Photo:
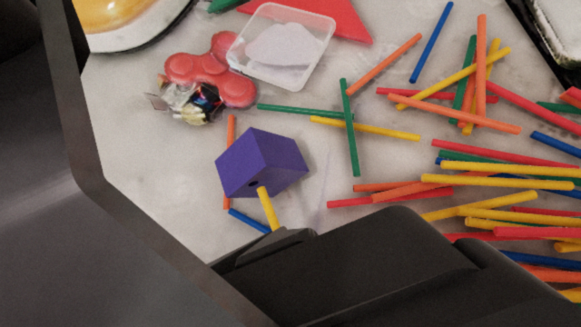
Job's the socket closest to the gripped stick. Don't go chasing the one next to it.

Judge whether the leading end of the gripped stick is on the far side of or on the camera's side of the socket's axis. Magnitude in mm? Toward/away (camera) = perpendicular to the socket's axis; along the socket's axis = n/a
Camera's side, 2 mm
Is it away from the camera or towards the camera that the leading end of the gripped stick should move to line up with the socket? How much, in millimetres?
Away, 2 mm
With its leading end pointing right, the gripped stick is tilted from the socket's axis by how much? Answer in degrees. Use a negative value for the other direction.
0.0
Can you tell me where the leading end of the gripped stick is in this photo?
[260, 187]
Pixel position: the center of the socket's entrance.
[253, 183]
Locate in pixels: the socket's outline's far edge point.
[254, 185]
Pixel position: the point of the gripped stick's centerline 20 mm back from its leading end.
[273, 221]
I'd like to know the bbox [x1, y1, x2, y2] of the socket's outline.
[248, 180, 258, 186]
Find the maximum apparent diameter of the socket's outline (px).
11 px
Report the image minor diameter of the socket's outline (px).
4 px
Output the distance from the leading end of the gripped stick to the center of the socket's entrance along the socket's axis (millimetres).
5 mm
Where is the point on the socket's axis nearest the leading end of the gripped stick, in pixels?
[256, 190]
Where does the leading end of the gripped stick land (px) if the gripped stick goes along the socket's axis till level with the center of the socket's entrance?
[257, 180]
